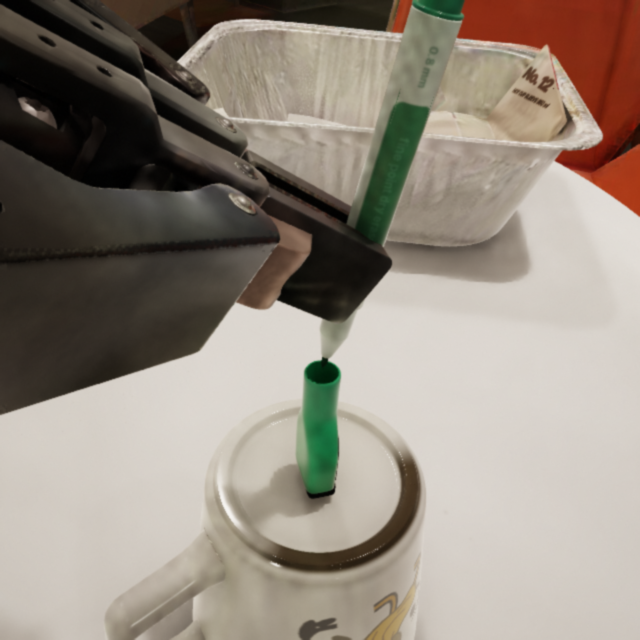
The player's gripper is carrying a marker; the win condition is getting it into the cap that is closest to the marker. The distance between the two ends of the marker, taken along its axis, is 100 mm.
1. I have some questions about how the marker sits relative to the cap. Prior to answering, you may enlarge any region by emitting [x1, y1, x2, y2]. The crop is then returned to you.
[270, 310, 370, 410]
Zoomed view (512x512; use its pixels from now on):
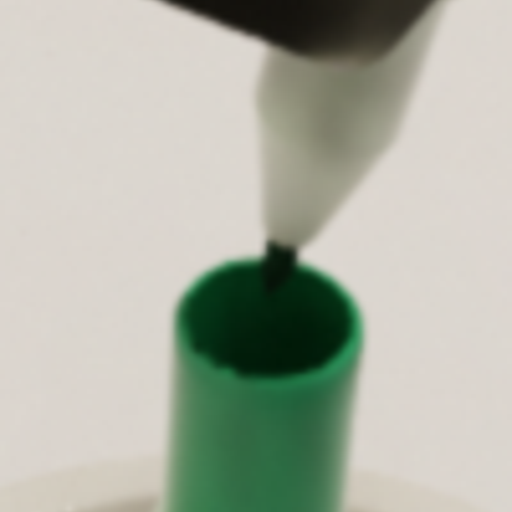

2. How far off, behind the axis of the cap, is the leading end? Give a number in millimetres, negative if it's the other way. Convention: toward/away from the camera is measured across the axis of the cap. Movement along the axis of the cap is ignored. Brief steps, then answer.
Leading end at [267, 296], cap at [269, 318]
Gap along the axis ≈ 1.4 mm
Pushed straight in, it lands at [265, 315]
Its miss has a component of 3.1 px away from the viewer
Scale that way ≈ 12.37 px/mm
Offset = 3.1 / 12.37 = 0.3 mm
Answer: 0.3

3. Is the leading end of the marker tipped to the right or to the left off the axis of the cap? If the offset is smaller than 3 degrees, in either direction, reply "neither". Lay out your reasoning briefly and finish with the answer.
Leading end at [267, 296]
10 mm back along its center line: [310, 162]
If it were straight, that would be at [278, 160]
The difference has a component of 32.1 px to the right
At about 18.64 px/mm, that's 32.1 / 18.64 = 1.7 mm
Its tail end leans asin(1.7 / 10) = 10° that way, so its leading end points to the left
Answer: Left

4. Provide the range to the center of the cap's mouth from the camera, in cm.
17.8 cm

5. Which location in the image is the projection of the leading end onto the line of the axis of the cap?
[271, 299]
